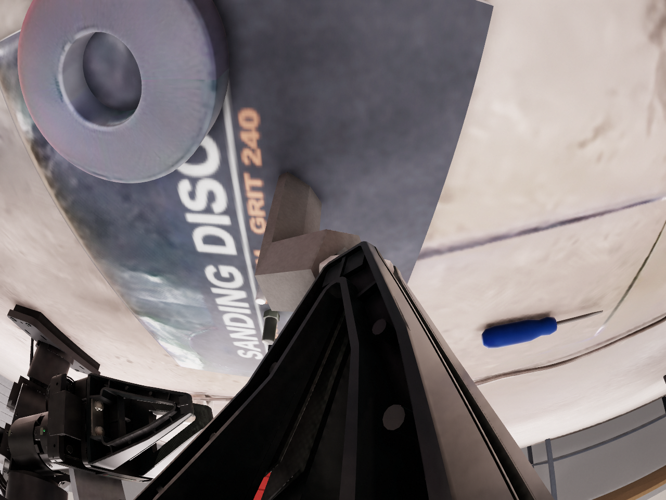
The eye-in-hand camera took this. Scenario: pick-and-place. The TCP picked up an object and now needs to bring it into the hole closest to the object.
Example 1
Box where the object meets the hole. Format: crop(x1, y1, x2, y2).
crop(270, 220, 380, 330)
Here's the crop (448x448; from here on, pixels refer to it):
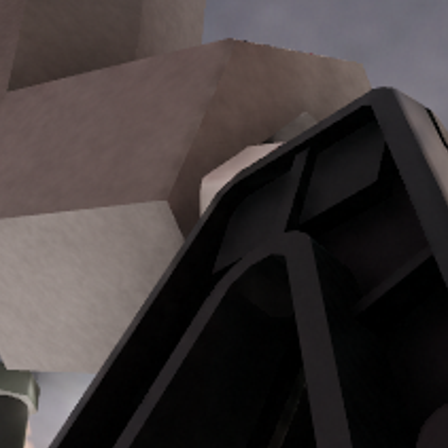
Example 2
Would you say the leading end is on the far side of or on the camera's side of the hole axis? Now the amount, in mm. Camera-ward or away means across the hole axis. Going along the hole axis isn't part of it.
Camera's side, 7 mm
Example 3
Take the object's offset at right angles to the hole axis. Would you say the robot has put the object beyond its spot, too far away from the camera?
No
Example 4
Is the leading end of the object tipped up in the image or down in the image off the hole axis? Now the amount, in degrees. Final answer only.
Up, 1°
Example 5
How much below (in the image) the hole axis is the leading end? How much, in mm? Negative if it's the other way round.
0
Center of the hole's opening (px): (307, 210)
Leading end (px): (242, 221)
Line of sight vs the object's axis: 44°
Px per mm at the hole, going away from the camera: 9.8
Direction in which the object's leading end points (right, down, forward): [-0.70, 0.10, 0.71]
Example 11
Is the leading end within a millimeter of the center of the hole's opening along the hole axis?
Yes
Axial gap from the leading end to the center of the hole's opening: 0 mm
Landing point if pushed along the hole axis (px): (239, 221)
